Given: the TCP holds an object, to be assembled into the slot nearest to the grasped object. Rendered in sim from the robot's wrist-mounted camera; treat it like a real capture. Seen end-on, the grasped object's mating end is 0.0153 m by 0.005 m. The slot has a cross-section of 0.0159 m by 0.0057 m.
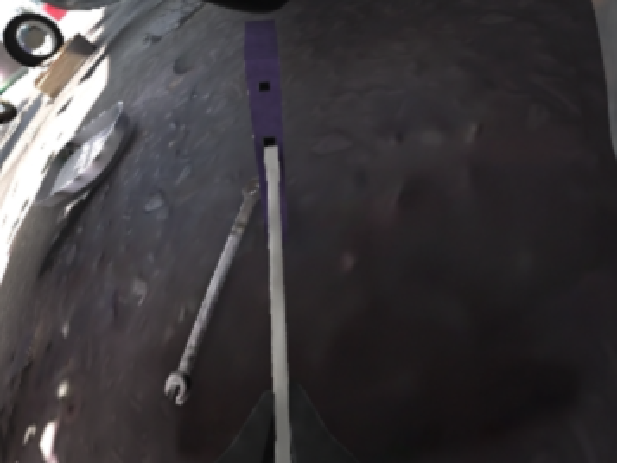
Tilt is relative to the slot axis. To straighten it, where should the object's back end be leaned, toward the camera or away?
It should be leaned away from the camera.
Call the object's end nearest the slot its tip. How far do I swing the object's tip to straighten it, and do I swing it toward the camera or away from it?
2°, toward the camera
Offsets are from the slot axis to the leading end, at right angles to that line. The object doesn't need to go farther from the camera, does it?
Yes, it does.
